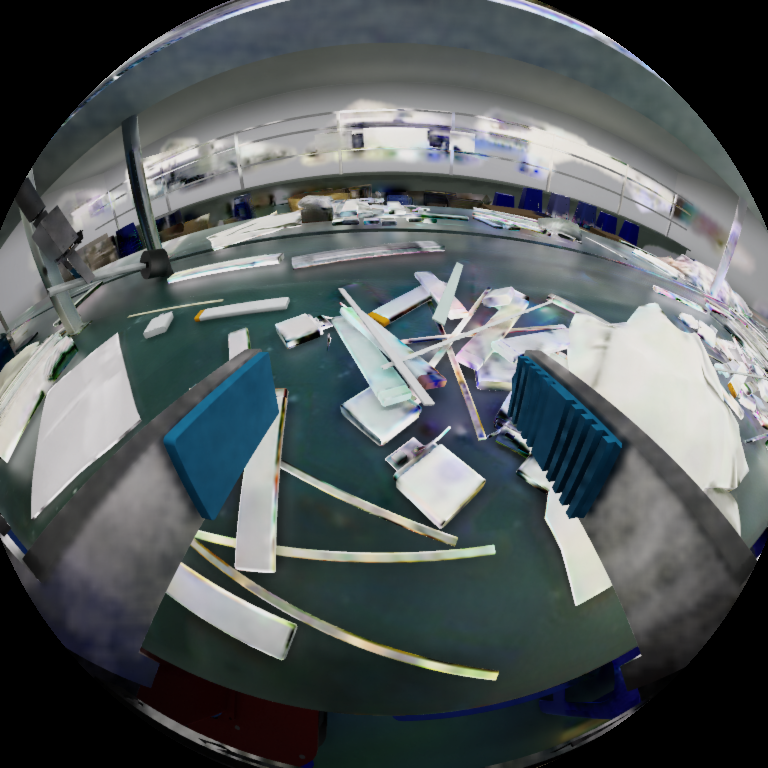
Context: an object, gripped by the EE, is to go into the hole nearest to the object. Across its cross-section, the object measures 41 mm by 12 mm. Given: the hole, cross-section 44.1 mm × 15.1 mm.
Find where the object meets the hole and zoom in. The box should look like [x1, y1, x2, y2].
[80, 220, 180, 320]
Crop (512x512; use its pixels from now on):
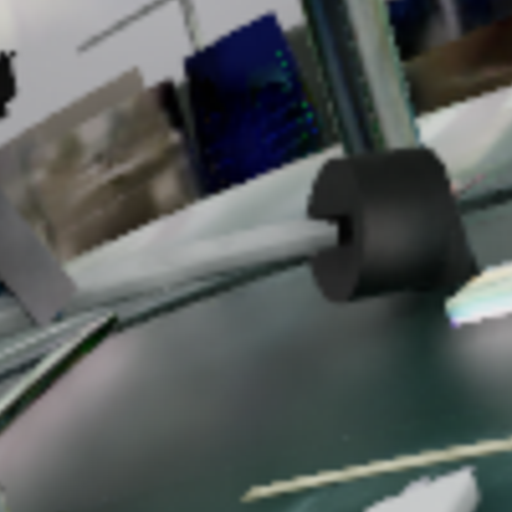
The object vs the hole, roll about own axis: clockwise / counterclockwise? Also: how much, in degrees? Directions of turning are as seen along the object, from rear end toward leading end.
Can't tell exactly from this view: somewhere between 27° clockwise and 1° counterclockwise. I'd look again from closer, or from another side.
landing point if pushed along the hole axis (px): [331, 230]
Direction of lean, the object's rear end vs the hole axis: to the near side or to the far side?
near side
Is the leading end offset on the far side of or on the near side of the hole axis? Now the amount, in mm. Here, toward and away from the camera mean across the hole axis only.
Can't tell exactly from this view: probably between 11.0 mm to the near side and 14.0 mm to the far side. A closer look or another angle would help.
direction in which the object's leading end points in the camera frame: [0.26, -0.42, 0.87]
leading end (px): [318, 233]
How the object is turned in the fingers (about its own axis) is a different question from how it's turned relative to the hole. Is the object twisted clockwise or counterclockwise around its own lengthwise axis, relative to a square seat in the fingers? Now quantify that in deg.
Can't tell exactly from this view: probably between 19° clockwise and 9° counterclockwise. I'd look again from closer, or from another side.
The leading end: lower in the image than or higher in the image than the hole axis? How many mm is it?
Hard to tell from this view: probably between 4.0 mm higher and 7.0 mm lower. A closer look or another angle would help.
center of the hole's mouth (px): [333, 231]
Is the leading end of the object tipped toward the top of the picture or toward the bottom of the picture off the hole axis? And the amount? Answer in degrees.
up, 1°
